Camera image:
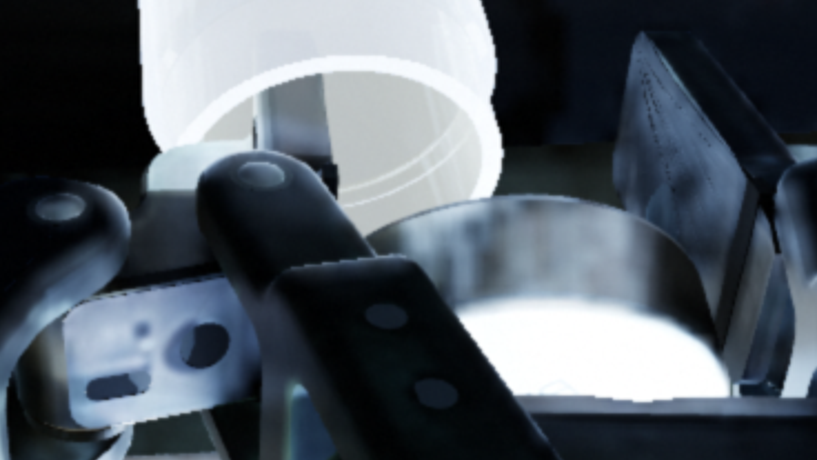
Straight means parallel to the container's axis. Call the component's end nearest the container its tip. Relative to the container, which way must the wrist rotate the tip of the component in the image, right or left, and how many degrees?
Left, 4.3 degrees

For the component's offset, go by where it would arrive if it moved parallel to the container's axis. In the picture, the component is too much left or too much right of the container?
Too much right

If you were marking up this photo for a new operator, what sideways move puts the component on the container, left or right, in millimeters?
Left, 14.5 mm

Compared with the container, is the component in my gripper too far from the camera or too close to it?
It's too far from the camera.
